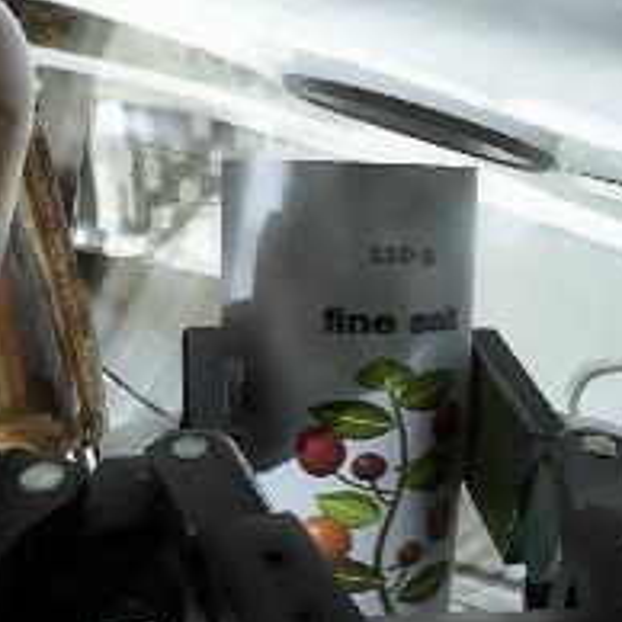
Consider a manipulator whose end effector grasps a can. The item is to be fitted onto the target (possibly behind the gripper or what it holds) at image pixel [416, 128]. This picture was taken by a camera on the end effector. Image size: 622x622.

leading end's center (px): [349, 161]
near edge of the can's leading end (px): [347, 161]
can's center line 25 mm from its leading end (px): [346, 318]
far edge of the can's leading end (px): [351, 161]
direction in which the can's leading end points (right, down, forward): [-0.01, -0.96, -0.28]
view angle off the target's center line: 86°
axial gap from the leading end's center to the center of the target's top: 6.9 mm
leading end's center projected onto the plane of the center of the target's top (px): [362, 119]
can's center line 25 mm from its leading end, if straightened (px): [304, 311]

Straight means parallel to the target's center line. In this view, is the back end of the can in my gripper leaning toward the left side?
No

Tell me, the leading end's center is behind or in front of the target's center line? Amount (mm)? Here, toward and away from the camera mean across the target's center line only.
Unclear from this view: probably between 4.0 mm in front and 21.0 mm behind. I'd look again from closer, or from another side.

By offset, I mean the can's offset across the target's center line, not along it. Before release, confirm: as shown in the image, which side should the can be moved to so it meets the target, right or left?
Right

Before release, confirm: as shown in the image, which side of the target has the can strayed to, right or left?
Left
